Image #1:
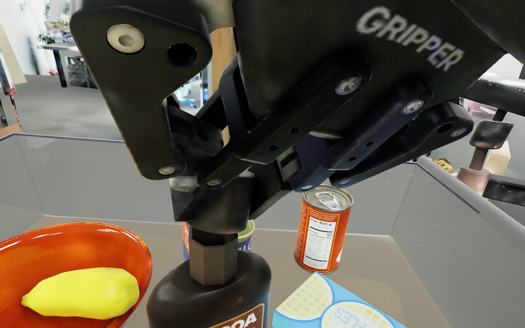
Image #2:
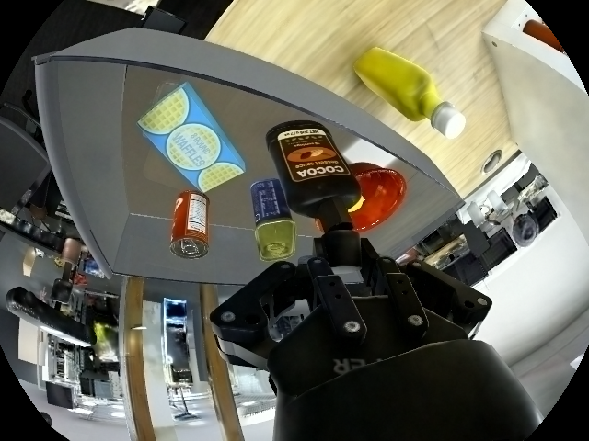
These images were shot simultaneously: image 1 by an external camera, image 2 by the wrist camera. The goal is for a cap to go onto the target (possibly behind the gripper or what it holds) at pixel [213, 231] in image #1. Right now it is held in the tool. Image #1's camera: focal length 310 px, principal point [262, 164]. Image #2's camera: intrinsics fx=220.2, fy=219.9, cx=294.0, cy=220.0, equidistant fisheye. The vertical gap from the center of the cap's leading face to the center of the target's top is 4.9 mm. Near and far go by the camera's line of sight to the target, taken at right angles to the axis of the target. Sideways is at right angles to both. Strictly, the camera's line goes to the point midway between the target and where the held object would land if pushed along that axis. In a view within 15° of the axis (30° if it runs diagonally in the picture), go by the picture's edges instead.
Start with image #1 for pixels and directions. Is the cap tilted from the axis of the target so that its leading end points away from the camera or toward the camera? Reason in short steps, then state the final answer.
Leading end at [216, 222]
10 mm back along its center line: [219, 202]
If it were straight, that would be at [216, 205]
The difference has a component of 3.2 px away from the camera
At about 1.13 px/mm, that's 3.2 / 1.13 = 2.8 mm
Its rear end leans asin(2.8 / 10) = 16° that way, so its leading end points toward the camera
Answer: toward
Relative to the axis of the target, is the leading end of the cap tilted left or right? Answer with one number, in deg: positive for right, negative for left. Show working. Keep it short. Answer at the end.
Leading end at [216, 222]
10 mm back along its center line: [219, 202]
If it were straight, that would be at [216, 205]
The difference has a component of 3.3 px right
At about 2.1 px/mm, that's 3.3 / 2.1 = 1.6 mm
Its rear end leans asin(1.6 / 10) = 9° that way, so its leading end points left
Answer: -9
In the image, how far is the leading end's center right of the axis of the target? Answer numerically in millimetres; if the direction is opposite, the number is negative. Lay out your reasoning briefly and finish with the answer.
Leading end at [216, 222], target at [213, 231]
Gap along the axis ≈ 4.9 mm
Pushed straight on, it lands at [216, 230]
Its miss has a component of 3.3 px right
Scale that way ≈ 2.04 px/mm
Offset = 3.3 / 2.04 = 1.6 mm
Answer: 1.6
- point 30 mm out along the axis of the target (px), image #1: [212, 177]
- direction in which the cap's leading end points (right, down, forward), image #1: [-0.18, 0.98, 0.12]
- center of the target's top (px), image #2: [340, 230]
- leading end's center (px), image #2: [340, 236]
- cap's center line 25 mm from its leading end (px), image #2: [341, 268]
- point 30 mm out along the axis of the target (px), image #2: [354, 264]
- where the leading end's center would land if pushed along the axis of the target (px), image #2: [338, 231]
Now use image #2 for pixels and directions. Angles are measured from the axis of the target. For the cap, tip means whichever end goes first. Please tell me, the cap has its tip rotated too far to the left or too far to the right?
Too far to the right.
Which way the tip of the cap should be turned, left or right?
It should be turned to the left.
